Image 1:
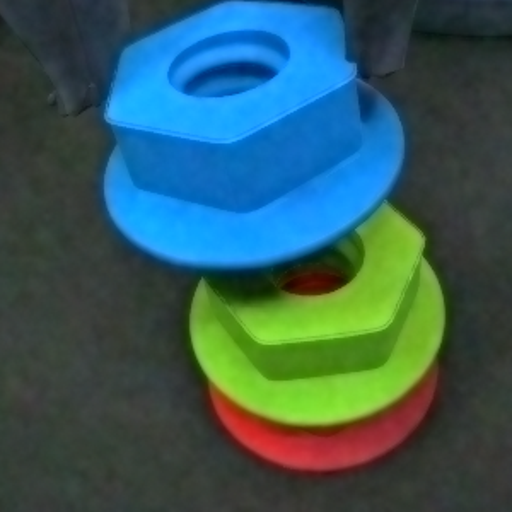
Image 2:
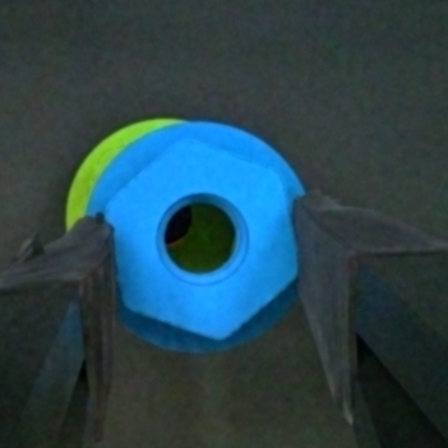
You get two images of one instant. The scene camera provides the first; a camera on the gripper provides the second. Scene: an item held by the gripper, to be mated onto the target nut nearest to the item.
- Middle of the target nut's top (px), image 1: (311, 251)
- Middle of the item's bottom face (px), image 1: (252, 158)
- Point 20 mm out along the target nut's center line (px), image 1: (299, 121)
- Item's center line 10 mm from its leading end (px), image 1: (234, 85)
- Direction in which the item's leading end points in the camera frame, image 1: [0.18, 0.74, 0.64]
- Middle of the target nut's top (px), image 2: (160, 215)
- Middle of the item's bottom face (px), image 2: (197, 237)
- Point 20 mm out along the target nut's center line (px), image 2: (151, 210)
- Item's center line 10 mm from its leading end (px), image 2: (201, 238)
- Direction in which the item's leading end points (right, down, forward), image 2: [0.01, -0.02, 1.00]
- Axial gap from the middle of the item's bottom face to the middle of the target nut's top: 11.6 mm
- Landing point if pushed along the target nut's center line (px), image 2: (199, 238)
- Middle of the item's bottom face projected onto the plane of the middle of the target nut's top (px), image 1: (263, 227)
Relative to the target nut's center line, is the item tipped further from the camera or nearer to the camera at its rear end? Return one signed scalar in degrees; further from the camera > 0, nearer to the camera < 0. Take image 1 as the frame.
3
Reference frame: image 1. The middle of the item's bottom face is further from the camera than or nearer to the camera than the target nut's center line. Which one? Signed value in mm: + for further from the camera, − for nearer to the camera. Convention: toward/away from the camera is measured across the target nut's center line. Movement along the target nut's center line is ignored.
4.9
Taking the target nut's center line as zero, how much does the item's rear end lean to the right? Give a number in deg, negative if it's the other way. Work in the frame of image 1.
-4
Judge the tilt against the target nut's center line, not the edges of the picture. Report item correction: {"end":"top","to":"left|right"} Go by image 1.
{"end":"top","to":"right"}
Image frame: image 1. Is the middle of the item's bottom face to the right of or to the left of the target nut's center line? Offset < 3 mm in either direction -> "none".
Left
